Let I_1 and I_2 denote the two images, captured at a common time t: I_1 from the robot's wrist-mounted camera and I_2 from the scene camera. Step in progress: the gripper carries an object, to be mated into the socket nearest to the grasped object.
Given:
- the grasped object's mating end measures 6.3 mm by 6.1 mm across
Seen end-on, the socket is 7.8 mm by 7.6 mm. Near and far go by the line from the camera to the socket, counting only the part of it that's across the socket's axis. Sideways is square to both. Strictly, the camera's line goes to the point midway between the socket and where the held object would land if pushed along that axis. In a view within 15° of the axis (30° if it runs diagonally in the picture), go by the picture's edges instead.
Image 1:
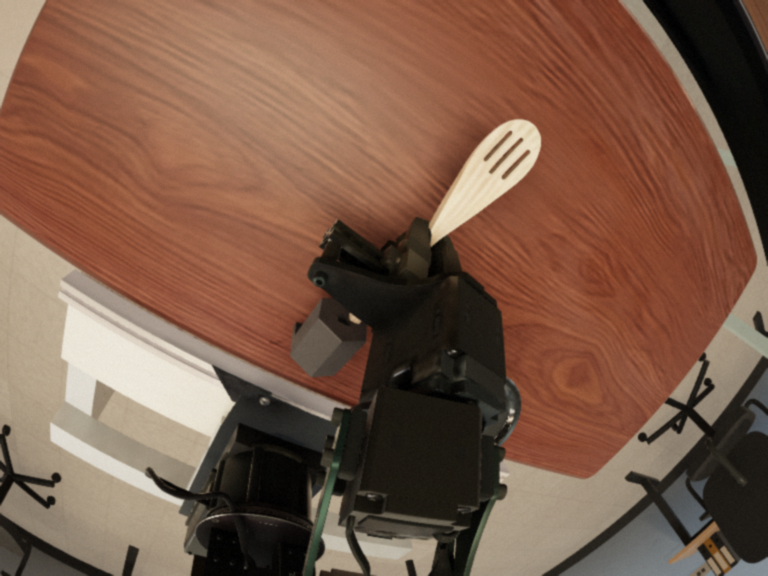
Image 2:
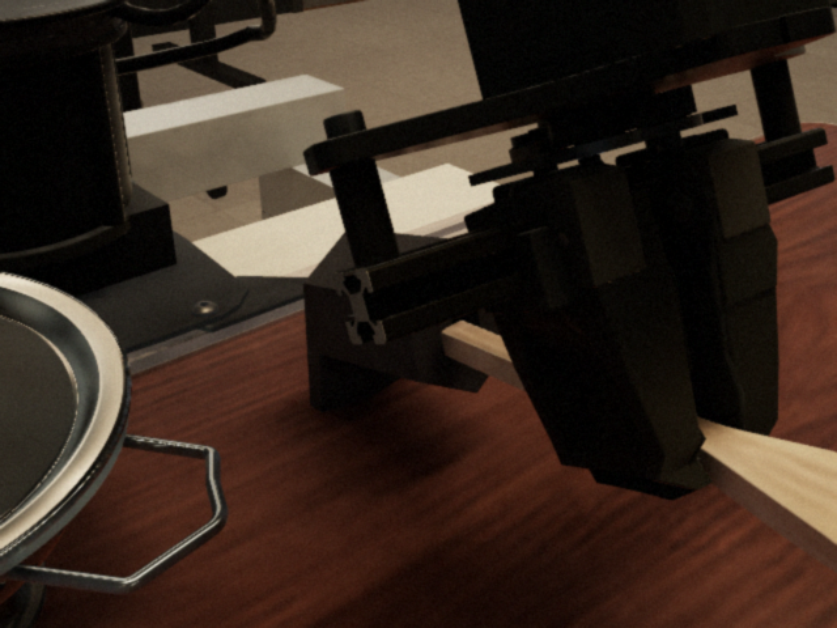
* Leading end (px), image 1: (353, 319)
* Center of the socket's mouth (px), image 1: (344, 319)
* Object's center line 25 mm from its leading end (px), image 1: (380, 290)
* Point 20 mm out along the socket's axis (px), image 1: (362, 296)
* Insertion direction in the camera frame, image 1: [-0.57, 0.66, 0.50]
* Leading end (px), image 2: (452, 337)
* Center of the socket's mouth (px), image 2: (465, 318)
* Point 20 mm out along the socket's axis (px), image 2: (532, 331)
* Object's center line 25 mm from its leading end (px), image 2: (531, 370)
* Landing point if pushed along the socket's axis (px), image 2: (448, 336)
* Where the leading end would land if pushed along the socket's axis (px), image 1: (352, 320)
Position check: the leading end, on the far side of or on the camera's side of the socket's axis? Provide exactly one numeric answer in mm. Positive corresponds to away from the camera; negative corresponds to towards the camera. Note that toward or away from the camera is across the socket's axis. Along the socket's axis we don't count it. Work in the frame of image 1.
4.2
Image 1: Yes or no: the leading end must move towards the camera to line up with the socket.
Yes
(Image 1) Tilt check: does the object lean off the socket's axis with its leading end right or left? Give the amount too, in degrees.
2.2° left
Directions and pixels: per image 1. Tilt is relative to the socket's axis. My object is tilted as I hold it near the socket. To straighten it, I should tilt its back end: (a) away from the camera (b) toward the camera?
b
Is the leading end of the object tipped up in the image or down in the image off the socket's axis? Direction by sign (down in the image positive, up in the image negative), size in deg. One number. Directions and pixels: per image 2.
-6.6
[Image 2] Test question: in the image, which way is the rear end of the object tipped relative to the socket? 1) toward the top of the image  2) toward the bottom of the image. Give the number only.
2
